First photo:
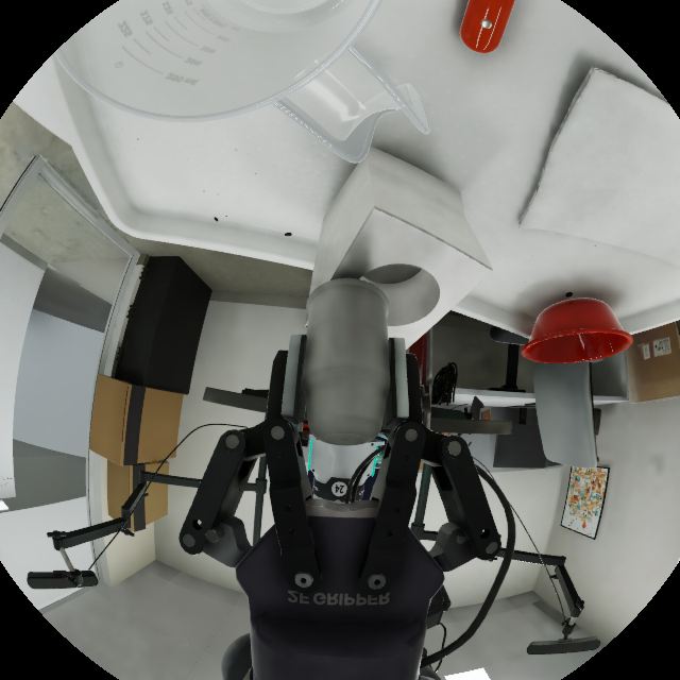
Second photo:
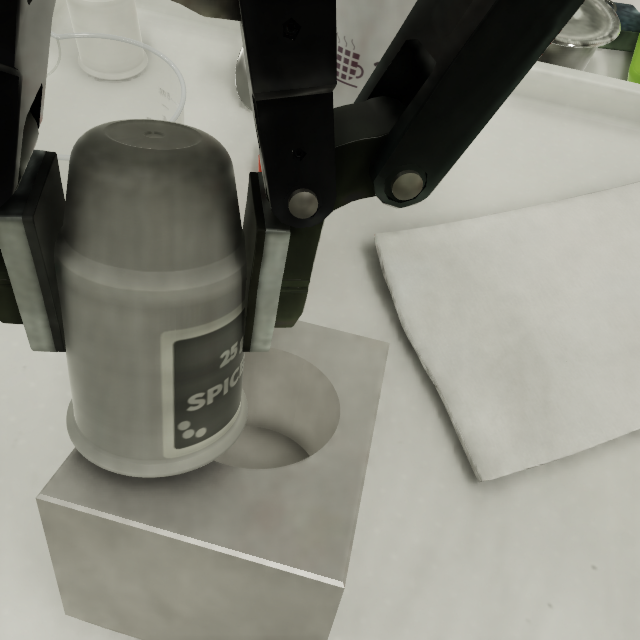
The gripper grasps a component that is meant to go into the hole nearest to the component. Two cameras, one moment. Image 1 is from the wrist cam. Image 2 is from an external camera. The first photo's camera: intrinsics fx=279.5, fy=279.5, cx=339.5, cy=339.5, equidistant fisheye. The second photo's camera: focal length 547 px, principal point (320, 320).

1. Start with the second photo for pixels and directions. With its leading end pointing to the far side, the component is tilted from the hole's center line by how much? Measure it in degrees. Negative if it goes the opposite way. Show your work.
Leading end at (161, 413)
50 mm back along its center line: (156, 240)
If it were straight, that would be at (155, 243)
The difference has a component of 3.5 px to the far side
At about 2.38 px/mm, that's 3.5 / 2.38 = 1.5 mm
Its tail end leans asin(1.5 / 50) = 2° that way, so its leading end points to the near side
Answer: -2
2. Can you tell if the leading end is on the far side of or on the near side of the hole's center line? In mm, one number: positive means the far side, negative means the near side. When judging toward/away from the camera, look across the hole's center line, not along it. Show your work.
The second photo: leading end at (161, 413), hole at (256, 399)
The first photo: leading end at (347, 307), hole at (396, 298)
Let g be the gap along the axis, d the offset away from the second photo's camera, and s the offset to the right in the second photo
s ≈ -25.2 mm
In the second photo it looks -5.7 mm out along the axis: 0.71 g + 0.7 d + 0.08 s = -5.7
In the first photo it looks 1.4 mm out along the axis: 0.73 g - 0.65 d + 0.21 s = 1.4
Solving: g = 2.4 mm, d = -7.7 mm
Answer: -7.7
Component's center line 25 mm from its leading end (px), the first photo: (347, 344)
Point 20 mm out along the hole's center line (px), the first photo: (399, 328)
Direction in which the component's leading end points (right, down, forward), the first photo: [0.03, -0.80, 0.60]
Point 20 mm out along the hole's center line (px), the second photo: (262, 345)
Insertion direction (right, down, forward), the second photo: [-0.15, 0.80, 0.58]
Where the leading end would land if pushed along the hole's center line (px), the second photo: (161, 419)
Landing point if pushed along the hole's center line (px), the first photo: (348, 304)
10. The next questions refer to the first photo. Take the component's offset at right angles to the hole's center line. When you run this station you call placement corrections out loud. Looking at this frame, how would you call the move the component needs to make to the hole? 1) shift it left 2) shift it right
2
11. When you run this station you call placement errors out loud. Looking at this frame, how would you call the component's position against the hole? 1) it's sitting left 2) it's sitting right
1
